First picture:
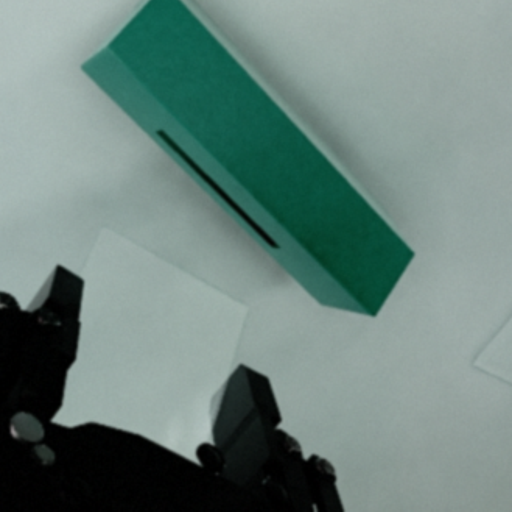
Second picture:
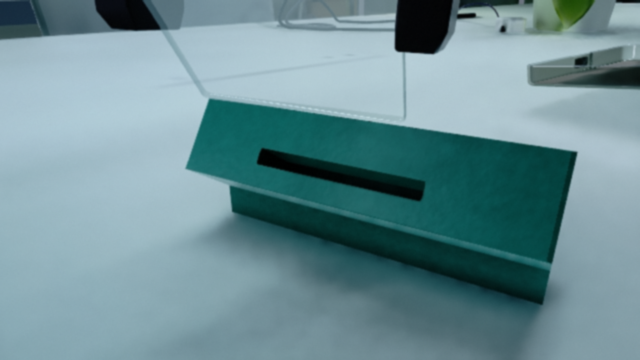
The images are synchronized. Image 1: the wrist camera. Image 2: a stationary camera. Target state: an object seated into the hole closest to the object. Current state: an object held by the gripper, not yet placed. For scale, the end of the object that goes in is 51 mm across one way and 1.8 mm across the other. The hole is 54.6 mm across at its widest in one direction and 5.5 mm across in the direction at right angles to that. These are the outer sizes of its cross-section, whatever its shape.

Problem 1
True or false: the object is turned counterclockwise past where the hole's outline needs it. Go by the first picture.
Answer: True
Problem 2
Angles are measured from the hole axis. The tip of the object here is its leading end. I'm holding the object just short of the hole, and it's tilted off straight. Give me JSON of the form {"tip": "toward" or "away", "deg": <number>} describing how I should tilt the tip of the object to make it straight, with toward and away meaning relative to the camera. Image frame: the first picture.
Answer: {"tip": "toward", "deg": 13.1}
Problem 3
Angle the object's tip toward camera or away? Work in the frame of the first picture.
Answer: toward
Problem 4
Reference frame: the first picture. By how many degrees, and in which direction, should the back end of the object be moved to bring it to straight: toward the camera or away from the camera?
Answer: 13.1°, away from the camera
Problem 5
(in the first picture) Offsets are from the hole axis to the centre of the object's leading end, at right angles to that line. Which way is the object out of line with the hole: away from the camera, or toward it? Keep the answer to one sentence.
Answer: It is out of line toward the camera.
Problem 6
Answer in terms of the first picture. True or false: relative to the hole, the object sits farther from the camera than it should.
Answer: False
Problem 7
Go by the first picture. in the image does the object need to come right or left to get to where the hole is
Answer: left
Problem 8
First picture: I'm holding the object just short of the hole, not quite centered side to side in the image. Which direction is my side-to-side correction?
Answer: Leftward.
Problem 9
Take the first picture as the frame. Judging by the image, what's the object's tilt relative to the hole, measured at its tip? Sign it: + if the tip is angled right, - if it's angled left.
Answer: -15.3°
